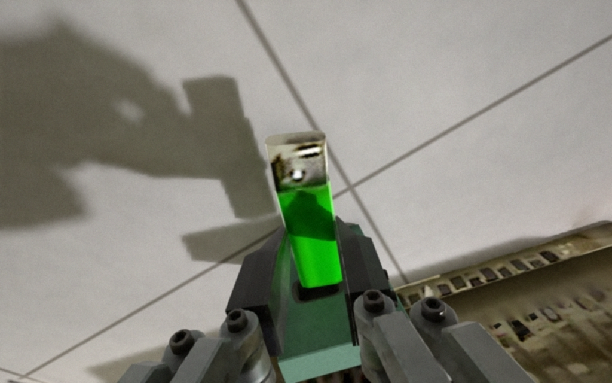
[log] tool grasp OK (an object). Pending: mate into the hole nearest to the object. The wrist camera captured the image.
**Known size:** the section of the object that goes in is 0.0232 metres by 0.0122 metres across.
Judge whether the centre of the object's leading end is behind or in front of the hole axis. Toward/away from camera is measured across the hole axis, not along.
In front

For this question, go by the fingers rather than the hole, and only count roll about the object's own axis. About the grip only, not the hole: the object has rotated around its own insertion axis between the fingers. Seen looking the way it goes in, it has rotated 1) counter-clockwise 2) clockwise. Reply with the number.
1

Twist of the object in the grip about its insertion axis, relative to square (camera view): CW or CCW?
CCW

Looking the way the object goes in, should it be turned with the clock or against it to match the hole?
Against it

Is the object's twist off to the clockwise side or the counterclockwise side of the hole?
clockwise

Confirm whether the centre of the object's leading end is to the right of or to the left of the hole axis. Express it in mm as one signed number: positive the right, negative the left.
3.3

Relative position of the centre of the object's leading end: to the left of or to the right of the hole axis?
Right

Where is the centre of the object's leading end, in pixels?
(321, 276)

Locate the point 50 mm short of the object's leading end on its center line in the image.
(306, 201)

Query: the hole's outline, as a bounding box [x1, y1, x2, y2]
[295, 274, 339, 301]

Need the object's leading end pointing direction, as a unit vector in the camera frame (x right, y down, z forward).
[0.16, 0.82, 0.54]

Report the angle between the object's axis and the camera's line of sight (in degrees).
40 degrees

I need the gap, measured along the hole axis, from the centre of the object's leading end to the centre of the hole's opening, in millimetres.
12.1 mm

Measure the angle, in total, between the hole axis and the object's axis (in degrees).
1 degree
